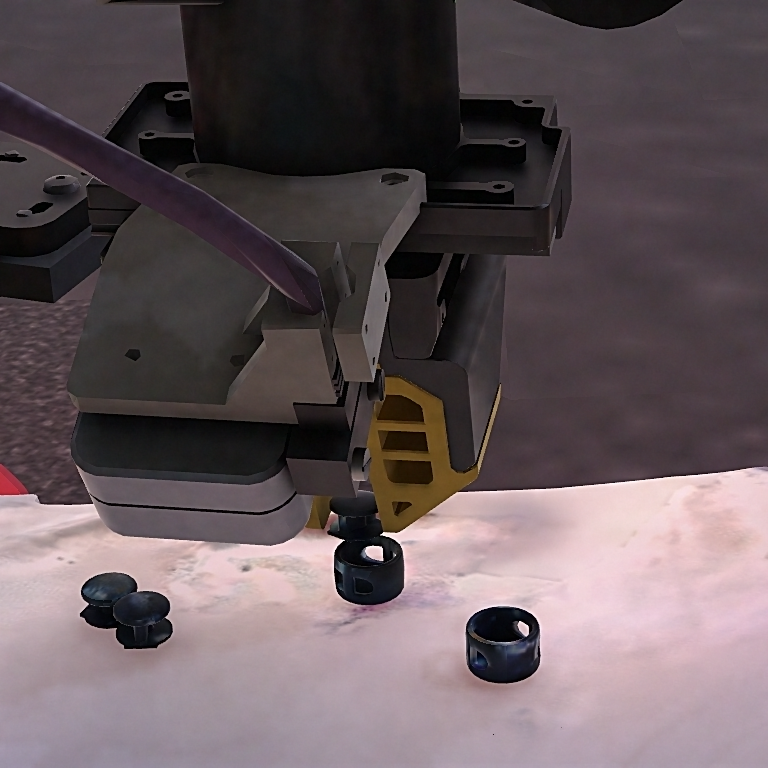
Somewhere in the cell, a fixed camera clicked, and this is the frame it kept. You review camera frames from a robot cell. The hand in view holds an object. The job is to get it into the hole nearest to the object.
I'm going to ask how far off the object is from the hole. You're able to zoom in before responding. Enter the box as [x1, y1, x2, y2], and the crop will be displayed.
[280, 460, 410, 590]
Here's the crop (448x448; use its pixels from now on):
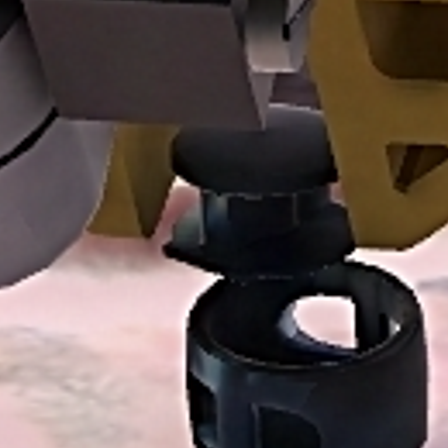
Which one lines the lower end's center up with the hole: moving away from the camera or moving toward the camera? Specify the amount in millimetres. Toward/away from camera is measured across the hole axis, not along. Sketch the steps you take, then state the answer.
Lower end at (266, 241), hole at (304, 313)
Gap along the axis ≈ 1.5 mm
Pushed straight in, it lands at (267, 259)
Its miss has a component of 55.1 px away from the camera
Scale that way ≈ 7.46 px/mm
Offset = 55.1 / 7.46 = 7.4 mm
Answer: Toward, 7.4 mm
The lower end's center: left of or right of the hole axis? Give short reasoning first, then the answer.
Lower end at (266, 241), hole at (304, 313)
Gap along the axis ≈ 1.5 mm
Pushed straight in, it lands at (267, 259)
Its miss has a component of 33.4 px left
Scale that way ≈ 14.58 px/mm
Offset = 33.4 / 14.58 = 2.3 mm
Answer: Left
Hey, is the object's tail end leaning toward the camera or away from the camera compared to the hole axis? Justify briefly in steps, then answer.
If it were straight, the object would be seen about 60° from end-on
It's seen about 66° from end-on
Its tail end leans 66 - 60 = 6° away from the camera, so its lower end points toward the camera
Answer: Away
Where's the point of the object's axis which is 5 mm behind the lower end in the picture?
(264, 174)
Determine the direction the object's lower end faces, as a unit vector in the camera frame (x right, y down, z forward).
[0.02, 0.94, 0.34]
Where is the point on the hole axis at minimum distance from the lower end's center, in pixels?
(303, 294)
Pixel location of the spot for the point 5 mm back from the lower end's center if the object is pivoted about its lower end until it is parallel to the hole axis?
(263, 178)
